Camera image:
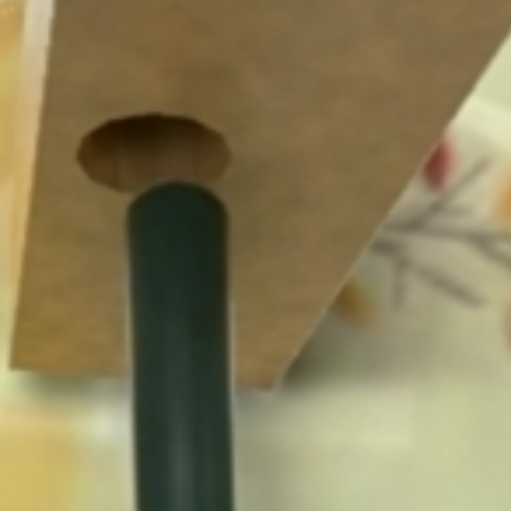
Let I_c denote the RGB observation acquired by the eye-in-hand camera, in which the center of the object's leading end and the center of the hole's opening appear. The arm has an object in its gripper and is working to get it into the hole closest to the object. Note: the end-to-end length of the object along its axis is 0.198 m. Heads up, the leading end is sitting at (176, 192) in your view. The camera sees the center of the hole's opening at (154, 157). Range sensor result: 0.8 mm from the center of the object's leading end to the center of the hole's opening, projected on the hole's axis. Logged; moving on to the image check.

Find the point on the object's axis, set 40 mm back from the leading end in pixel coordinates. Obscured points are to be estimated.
(184, 487)
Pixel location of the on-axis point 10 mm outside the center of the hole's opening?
(154, 231)
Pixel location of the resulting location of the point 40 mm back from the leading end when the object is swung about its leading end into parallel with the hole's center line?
(178, 491)
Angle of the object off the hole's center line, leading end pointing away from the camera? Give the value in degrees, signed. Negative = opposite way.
1.8
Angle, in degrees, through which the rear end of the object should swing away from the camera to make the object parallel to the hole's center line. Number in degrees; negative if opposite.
1.8
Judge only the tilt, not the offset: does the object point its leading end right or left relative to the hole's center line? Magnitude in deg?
Left, 1.0 degrees
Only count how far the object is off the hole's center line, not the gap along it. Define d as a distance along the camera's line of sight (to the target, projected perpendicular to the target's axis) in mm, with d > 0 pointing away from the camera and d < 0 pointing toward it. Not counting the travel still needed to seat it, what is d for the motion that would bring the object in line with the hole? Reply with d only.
-6.1
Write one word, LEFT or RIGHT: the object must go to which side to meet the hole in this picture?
LEFT
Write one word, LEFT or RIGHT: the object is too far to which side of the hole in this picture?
RIGHT
